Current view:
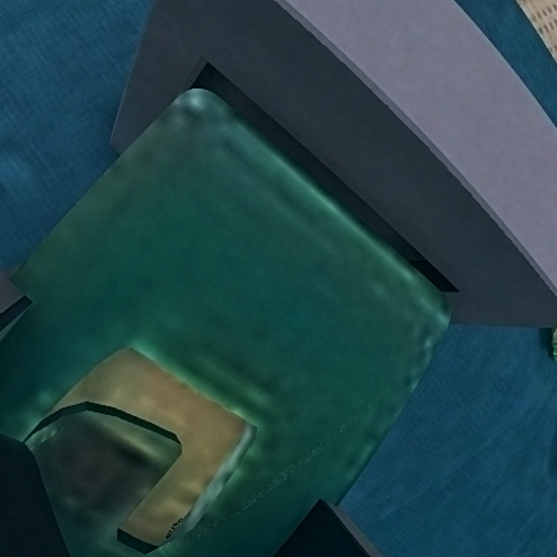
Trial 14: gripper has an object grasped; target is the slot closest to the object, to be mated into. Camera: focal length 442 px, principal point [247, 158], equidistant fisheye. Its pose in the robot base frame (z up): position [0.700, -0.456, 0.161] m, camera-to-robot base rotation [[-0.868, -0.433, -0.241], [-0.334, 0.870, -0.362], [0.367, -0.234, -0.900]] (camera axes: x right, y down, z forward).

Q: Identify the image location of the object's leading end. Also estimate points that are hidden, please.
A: [303, 217]
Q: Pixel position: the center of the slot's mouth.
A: [305, 202]
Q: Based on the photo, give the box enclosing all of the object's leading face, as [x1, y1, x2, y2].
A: [167, 83, 453, 302]
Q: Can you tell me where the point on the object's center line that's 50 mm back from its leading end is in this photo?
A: [169, 413]
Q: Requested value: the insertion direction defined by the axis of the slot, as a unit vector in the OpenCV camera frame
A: [0.55, -0.72, 0.41]
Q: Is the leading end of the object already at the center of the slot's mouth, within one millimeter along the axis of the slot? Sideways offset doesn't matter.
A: No
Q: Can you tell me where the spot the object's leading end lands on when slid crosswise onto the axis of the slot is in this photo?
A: [296, 216]
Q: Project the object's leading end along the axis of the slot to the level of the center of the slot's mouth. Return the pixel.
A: [312, 203]
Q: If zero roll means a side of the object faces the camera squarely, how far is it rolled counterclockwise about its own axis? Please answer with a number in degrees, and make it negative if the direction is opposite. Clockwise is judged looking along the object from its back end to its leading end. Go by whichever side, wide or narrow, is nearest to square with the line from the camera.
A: -19.0
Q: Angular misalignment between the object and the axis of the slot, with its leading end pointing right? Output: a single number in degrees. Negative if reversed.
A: -0.1
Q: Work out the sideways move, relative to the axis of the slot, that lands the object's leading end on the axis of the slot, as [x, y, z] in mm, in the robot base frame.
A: [0.9, -0.2, -2.1]
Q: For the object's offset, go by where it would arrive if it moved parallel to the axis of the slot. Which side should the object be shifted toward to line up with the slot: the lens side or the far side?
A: the far side
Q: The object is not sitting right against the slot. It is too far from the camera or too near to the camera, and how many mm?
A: Too near to the camera, by 1.7 mm.
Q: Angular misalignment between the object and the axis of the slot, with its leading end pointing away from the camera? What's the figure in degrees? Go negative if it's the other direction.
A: -0.3
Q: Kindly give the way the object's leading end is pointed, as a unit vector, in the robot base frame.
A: [-0.26, -0.97, 0.00]
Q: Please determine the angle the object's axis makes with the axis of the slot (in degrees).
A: 0.3°
